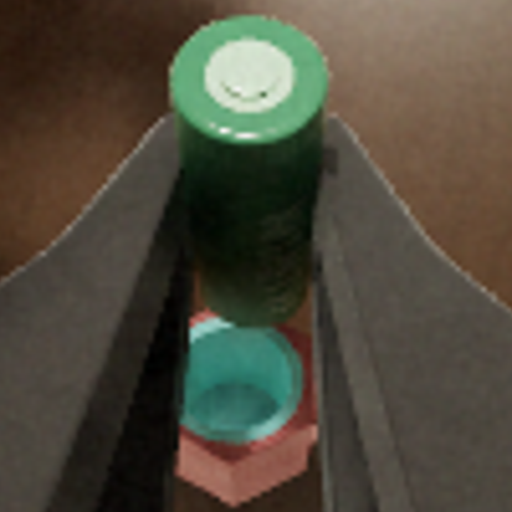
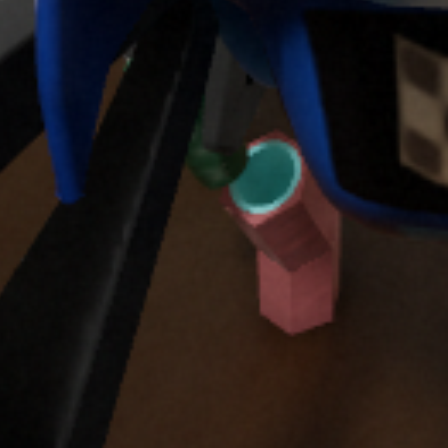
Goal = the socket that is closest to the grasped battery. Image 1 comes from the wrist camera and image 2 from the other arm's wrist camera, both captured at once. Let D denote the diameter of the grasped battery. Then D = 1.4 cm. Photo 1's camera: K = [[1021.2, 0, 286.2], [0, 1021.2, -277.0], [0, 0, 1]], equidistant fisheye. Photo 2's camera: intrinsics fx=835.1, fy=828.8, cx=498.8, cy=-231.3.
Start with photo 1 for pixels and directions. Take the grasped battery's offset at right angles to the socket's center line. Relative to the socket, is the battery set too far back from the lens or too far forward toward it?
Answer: Too far back from the lens, 6 mm.
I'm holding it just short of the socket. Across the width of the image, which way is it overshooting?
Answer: To the right.
